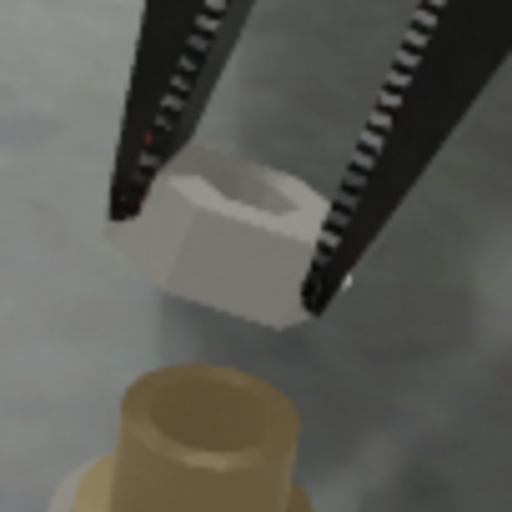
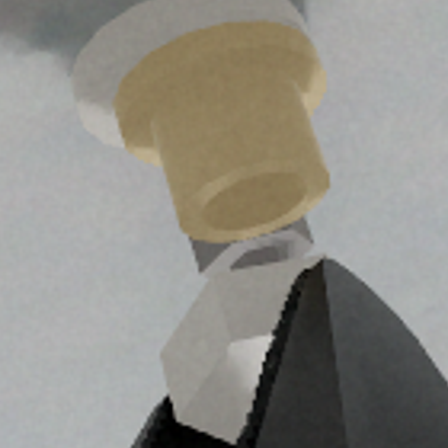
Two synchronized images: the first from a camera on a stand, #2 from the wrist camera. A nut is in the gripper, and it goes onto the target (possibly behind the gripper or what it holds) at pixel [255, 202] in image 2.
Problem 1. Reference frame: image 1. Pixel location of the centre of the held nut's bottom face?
(215, 272)
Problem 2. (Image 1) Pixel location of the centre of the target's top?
(209, 414)
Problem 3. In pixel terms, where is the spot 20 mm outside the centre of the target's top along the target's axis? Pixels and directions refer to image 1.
(256, 104)
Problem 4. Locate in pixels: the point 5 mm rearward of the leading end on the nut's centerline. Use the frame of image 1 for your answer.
(248, 191)
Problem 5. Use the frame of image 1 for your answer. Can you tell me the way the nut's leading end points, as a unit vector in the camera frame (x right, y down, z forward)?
[-0.29, 0.89, 0.35]
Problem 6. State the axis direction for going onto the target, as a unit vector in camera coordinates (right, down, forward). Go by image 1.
[-0.01, 0.84, 0.54]
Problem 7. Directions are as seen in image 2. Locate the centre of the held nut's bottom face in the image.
(269, 331)
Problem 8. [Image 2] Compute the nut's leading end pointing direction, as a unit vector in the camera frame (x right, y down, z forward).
[-0.27, -0.59, 0.76]
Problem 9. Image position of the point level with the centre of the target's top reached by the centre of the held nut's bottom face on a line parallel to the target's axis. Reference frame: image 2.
(230, 207)
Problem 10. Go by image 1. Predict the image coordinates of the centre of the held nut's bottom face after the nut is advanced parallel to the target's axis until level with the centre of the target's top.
(196, 398)
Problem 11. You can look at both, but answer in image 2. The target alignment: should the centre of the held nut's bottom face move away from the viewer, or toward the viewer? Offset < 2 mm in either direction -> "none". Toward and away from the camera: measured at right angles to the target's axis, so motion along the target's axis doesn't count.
none
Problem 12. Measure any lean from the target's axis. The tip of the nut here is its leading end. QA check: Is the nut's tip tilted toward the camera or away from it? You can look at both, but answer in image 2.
The tip is tilted 19.4° away from the camera.
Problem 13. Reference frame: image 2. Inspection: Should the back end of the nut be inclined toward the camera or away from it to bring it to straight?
The back end should be inclined 19.4° away from the camera.
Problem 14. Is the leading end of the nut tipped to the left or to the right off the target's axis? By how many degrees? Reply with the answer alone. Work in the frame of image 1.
13.0° left
